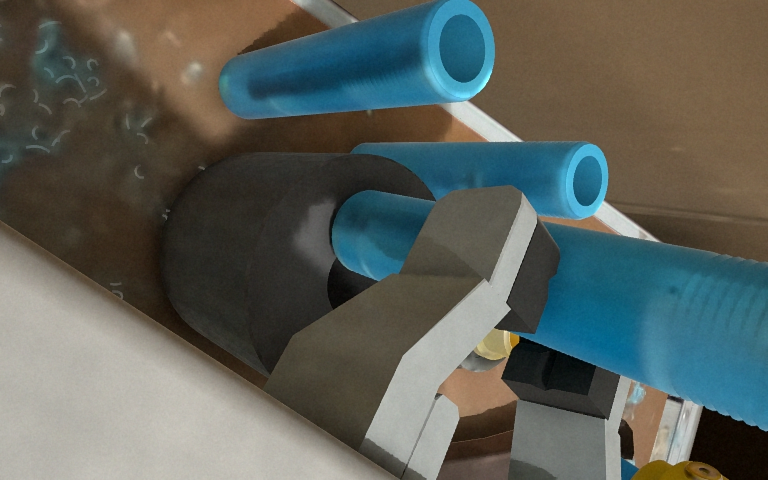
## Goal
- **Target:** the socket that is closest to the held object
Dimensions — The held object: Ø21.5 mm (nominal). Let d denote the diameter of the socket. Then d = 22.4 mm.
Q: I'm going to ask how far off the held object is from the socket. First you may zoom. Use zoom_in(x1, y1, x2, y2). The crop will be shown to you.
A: zoom_in(210, 20, 630, 440)
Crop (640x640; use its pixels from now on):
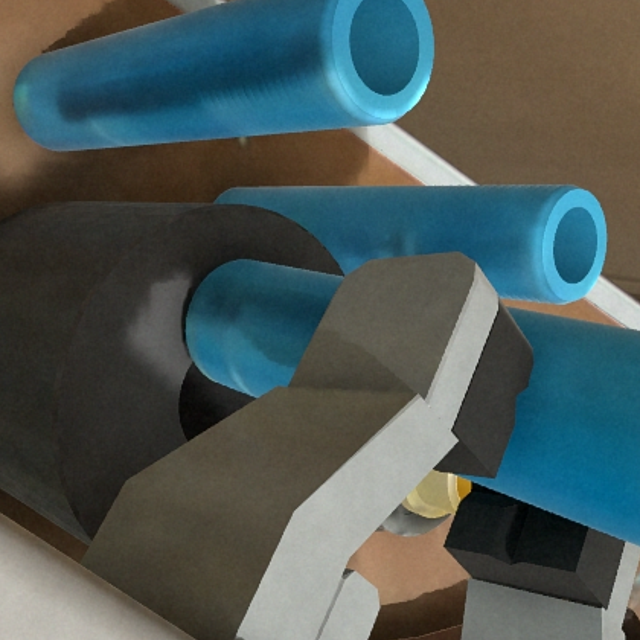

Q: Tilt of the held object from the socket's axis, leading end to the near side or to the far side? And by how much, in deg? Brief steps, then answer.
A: If it were straight, the held object would be seen about 37° from end-on
It's seen about 36° from end-on
Its tail end leans 37 - 36 = 1° to the near side, so its leading end points to the far side
Answer: Far side, 1°

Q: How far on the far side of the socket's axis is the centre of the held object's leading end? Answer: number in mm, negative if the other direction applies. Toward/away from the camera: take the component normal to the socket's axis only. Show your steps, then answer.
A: Leading end at x=238, y=322, socket at x=232, y=398
Gap along the axis ≈ 2.8 mm
Pushed straight in, it lands at x=228, y=320
Its miss has a component of 22.3 px to the near side
Scale that way ≈ 4.58 px/mm
Offset = 22.3 / 4.58 = 4.9 mm
Answer: -4.9

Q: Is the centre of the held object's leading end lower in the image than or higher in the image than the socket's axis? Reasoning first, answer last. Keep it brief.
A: Leading end at x=238, y=322, socket at x=232, y=398
Gap along the axis ≈ 2.8 mm
Pushed straight in, it lands at x=228, y=320
Its miss has a component of 74.8 px toward the top of the picture
Scale that way ≈ 5.77 px/mm
Offset = 74.8 / 5.77 = 13.0 mm
Answer: Higher

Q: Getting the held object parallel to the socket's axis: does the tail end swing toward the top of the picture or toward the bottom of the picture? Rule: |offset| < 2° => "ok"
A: Up

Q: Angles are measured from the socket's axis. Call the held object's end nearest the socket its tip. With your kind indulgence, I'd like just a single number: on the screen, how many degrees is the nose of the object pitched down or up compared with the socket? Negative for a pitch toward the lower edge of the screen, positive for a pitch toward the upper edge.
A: +3°

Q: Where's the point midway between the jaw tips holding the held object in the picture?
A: x=516, y=378

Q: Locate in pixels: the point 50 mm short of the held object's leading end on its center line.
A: x=465, y=386

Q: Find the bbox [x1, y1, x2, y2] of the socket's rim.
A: [178, 335, 282, 461]

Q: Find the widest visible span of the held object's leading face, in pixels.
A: 127 px

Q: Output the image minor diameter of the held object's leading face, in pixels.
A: 102 px

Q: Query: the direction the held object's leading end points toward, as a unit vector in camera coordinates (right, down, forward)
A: [-0.59, -0.17, 0.79]

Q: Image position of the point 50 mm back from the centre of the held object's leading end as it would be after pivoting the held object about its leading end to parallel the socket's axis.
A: x=475, y=367
